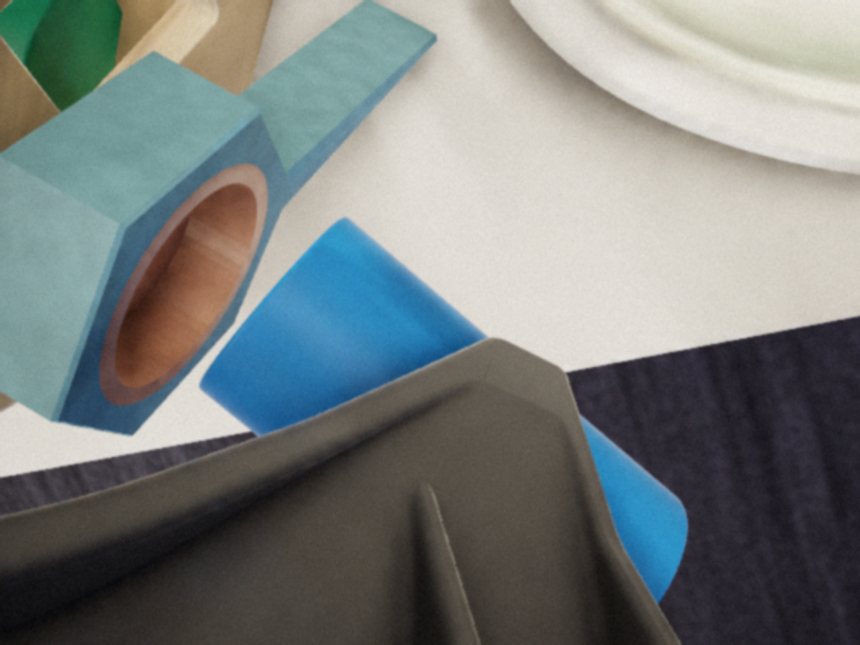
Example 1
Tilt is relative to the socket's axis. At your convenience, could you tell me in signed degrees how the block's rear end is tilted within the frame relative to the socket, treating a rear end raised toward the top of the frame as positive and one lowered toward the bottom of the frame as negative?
-10°
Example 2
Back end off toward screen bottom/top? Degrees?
Toward screen bottom, 10°
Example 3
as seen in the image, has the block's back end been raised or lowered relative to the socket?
it's been lowered.
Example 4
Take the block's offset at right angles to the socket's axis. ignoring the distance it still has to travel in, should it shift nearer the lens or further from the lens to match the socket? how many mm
further from the lens, 2.2 mm
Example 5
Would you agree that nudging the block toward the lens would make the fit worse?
Yes
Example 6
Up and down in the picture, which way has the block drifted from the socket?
Up
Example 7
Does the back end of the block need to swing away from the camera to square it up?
No
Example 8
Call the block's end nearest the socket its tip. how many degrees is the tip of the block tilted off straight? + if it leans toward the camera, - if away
+12°
